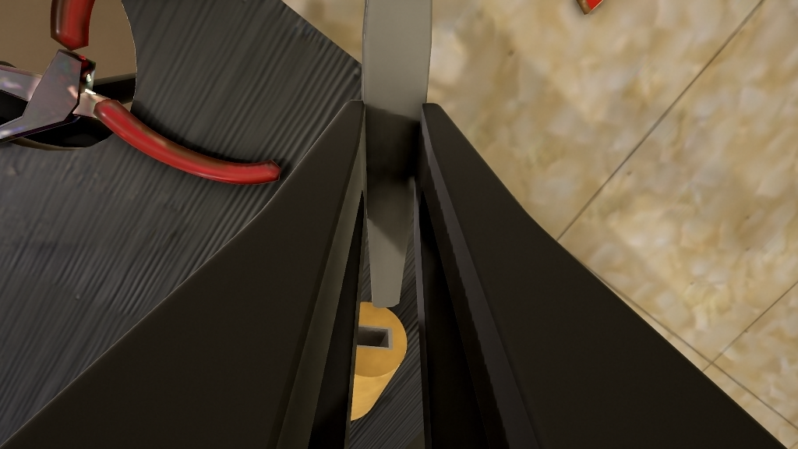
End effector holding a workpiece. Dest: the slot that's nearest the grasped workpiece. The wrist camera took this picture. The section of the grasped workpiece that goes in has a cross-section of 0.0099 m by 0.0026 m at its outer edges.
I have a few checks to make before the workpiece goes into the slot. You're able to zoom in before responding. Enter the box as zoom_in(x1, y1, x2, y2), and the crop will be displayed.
zoom_in(270, 210, 490, 430)
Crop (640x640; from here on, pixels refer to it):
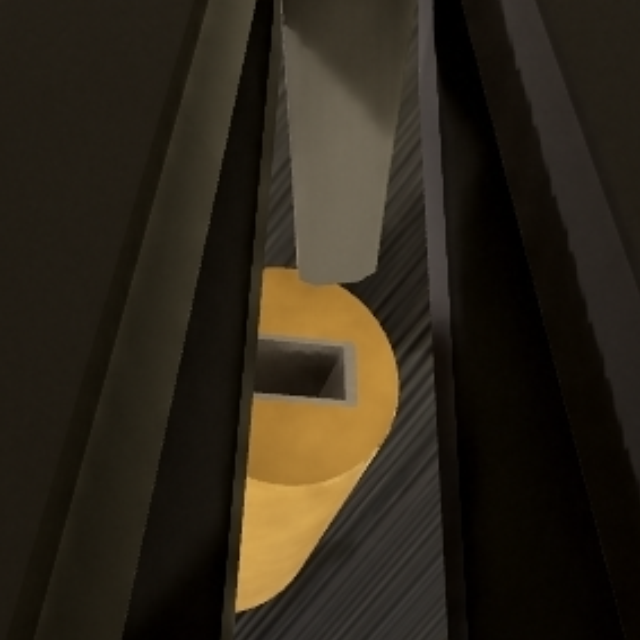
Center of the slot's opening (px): [287, 367]
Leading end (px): [336, 276]
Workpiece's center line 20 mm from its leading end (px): [340, 151]
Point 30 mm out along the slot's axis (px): [352, 224]
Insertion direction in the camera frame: [-0.27, 0.70, 0.66]
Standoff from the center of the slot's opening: 23.3 mm
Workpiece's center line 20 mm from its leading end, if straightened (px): [391, 155]
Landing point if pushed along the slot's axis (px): [287, 381]
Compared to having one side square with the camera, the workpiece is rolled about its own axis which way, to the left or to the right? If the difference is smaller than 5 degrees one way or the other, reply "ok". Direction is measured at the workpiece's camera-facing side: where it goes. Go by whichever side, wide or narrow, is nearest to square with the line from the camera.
Right
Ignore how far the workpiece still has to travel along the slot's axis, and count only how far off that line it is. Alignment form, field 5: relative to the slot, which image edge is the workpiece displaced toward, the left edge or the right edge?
Right edge
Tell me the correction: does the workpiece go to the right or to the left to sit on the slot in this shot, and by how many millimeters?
To the left, 0.7 millimeters
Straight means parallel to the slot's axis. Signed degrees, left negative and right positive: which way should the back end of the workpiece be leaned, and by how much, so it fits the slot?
+12°
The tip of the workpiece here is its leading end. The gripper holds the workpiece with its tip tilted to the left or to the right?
The tip is tilted to the right.
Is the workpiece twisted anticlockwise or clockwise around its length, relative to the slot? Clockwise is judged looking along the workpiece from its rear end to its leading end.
Anticlockwise
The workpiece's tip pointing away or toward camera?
away
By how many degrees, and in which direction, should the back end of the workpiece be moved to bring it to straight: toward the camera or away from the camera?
5°, away from the camera
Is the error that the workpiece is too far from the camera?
No
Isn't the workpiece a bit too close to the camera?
Yes
